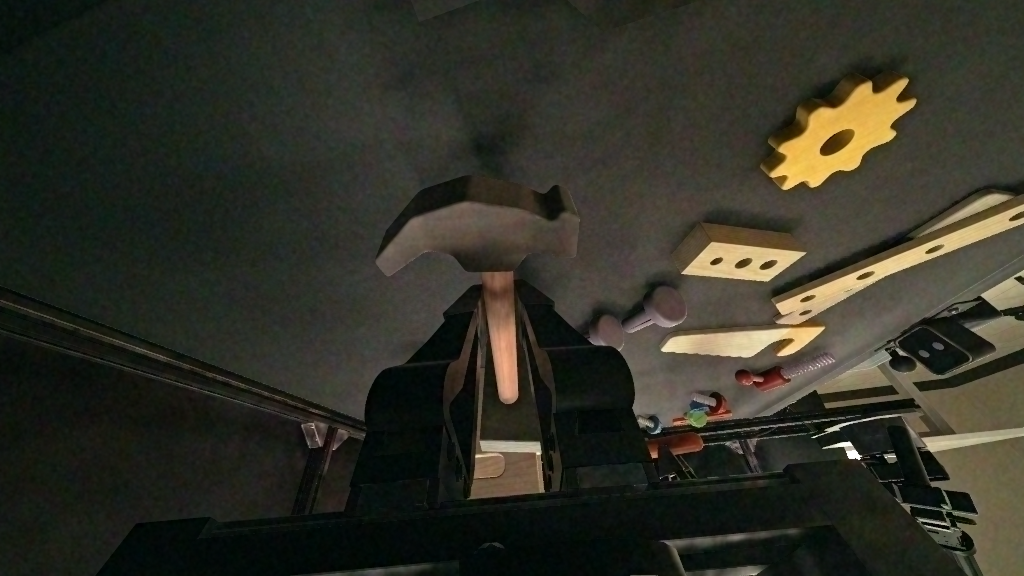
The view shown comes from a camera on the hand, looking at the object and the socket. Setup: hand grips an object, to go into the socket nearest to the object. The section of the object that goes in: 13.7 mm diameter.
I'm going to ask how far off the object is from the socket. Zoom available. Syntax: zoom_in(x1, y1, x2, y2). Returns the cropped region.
zoom_in(440, 330, 550, 440)
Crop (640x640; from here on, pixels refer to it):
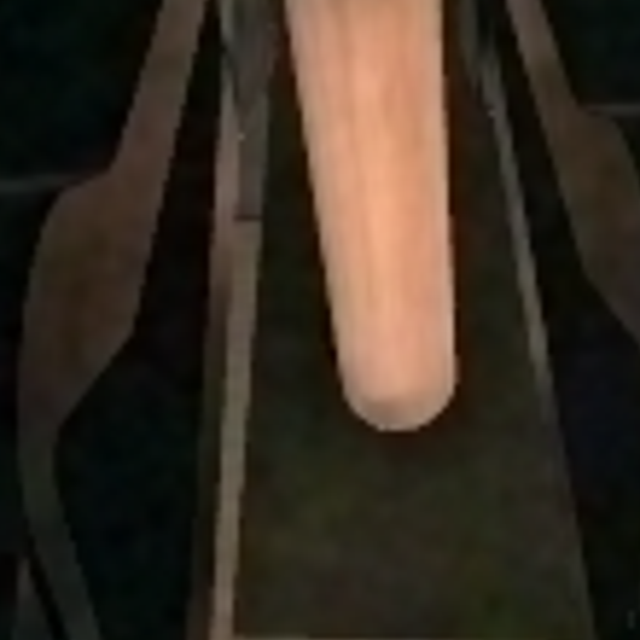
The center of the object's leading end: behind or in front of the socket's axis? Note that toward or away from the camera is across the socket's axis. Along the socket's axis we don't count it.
in front
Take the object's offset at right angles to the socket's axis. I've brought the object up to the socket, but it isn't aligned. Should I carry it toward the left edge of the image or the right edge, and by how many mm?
The left edge, 2 mm
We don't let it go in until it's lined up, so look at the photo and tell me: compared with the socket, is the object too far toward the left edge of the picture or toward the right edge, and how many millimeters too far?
Toward the right edge, 2 mm
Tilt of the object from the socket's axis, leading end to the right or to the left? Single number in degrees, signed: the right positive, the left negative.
+4
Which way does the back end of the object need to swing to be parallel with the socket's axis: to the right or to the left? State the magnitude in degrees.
4° right
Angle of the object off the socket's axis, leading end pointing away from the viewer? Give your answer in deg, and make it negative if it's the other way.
-6
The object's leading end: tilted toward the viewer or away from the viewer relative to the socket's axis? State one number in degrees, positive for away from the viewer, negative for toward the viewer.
-6
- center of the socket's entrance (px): (387, 317)
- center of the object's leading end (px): (398, 379)
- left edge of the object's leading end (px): (343, 377)
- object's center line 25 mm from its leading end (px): (389, 280)
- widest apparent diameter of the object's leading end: 112 px
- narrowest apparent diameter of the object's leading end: 107 px
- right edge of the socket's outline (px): (457, 322)
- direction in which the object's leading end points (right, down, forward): [0.03, 0.69, 0.72]
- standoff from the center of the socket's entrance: 3 mm
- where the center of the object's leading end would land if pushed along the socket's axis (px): (398, 387)
